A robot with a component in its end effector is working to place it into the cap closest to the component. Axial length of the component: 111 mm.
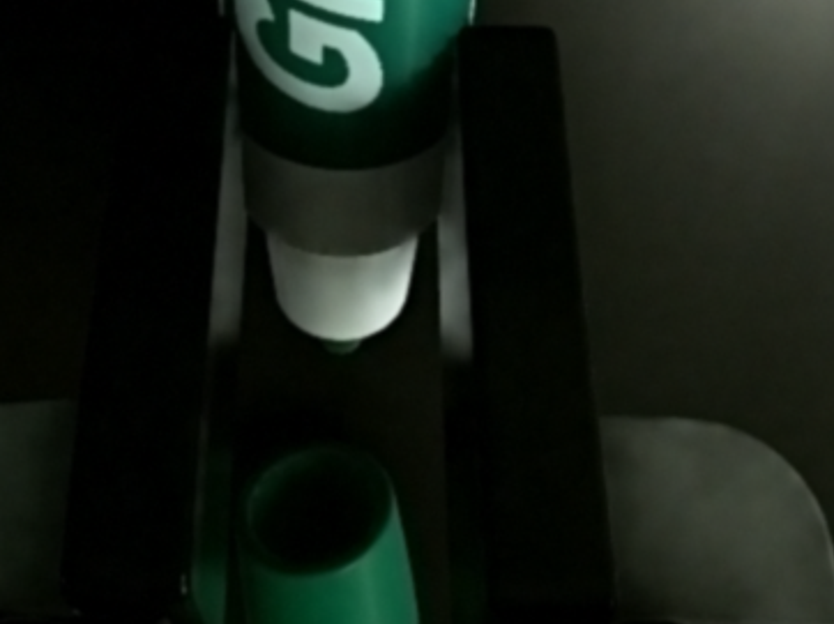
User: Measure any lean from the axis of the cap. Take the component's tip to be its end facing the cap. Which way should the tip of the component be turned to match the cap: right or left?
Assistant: Right
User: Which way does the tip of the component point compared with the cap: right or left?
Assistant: Left
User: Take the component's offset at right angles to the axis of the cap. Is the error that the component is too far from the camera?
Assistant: No
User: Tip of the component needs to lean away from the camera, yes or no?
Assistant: No
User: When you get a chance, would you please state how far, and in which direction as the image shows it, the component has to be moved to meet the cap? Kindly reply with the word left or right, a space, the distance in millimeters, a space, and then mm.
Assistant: left 6.1 mm
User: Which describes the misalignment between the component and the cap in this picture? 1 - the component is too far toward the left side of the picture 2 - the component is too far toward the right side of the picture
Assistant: 2
